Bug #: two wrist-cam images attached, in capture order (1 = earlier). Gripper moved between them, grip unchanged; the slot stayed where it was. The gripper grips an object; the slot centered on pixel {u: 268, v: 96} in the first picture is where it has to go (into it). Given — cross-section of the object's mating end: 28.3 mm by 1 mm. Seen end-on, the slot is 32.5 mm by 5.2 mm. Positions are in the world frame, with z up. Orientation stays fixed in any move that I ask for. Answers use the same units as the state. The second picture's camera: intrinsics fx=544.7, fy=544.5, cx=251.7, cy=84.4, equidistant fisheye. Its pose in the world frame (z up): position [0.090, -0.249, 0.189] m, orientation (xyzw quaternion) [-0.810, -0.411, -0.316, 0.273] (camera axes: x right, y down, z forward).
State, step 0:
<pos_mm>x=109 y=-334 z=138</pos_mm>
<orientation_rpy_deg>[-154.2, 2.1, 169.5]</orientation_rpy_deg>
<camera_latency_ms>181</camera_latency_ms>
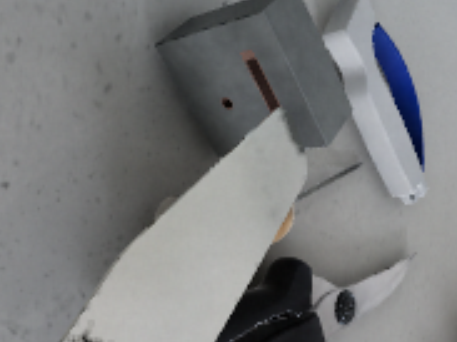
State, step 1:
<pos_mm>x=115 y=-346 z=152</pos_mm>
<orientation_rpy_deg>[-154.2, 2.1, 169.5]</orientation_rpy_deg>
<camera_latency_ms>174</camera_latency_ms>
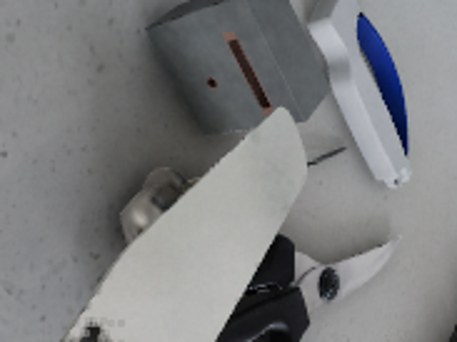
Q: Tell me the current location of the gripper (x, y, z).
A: x=115 y=-346 z=152

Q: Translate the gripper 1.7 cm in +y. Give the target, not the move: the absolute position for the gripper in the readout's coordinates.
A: x=115 y=-329 z=152

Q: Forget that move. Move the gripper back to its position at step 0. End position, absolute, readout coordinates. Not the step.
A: x=109 y=-334 z=138
